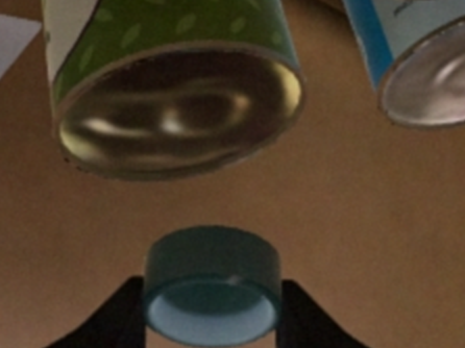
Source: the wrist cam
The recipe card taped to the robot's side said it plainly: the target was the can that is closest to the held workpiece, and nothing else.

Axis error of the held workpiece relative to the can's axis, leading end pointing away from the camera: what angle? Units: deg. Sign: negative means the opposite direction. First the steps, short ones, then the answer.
If it were straight, the held workpiece would be seen about 72° from end-on
It's seen about 55° from end-on
Its tail end leans 72 - 55 = 17° closer to the camera, so its leading end points farther from the camera
Answer: +17

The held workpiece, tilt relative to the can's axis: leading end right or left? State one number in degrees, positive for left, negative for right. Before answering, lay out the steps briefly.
Leading end at (212,267)
10 mm back along its center line: (211,309)
If it were straight, that would be at (222,314)
The difference has a component of 9.3 px left
At about 5.11 px/mm, that's 9.3 / 5.11 = 1.8 mm
Its tail end leans asin(1.8 / 10) = 10° that way, so its leading end points right
Answer: -10
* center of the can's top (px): (181,116)
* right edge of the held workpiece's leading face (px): (282,263)
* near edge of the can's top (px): (167,48)
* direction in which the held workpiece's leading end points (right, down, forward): [0.00, -0.72, 0.69]
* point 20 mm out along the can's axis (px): (197,198)
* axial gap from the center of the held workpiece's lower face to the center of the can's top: 35.3 mm
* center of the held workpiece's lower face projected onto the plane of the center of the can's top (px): (182,117)
